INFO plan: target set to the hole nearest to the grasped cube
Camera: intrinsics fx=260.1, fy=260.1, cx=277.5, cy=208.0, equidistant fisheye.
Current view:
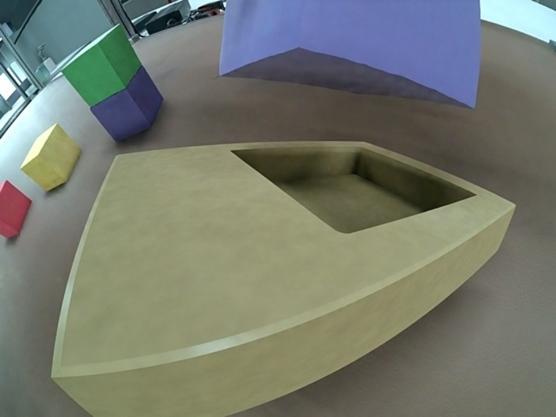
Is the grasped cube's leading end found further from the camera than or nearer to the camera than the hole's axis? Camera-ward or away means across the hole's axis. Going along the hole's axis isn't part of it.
nearer
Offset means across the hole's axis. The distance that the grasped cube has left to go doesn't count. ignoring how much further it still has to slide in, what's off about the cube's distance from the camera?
it's too close
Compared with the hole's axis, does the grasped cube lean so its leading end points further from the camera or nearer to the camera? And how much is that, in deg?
nearer, 2°
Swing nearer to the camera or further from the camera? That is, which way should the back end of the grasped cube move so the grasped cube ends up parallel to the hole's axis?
nearer
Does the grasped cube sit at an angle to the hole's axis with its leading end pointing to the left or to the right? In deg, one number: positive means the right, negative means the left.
0
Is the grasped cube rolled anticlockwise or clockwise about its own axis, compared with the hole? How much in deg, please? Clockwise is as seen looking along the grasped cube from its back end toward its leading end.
clockwise, 3°
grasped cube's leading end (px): (340, 82)
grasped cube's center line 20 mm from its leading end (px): (346, 20)
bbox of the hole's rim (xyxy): [228, 146, 478, 235]
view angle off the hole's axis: 76°
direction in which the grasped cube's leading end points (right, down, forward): [-0.08, 0.92, 0.39]
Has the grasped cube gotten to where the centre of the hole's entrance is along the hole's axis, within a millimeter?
no
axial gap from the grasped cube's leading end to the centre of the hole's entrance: 26.4 mm
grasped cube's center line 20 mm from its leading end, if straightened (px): (346, 19)
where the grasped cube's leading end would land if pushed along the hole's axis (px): (331, 167)
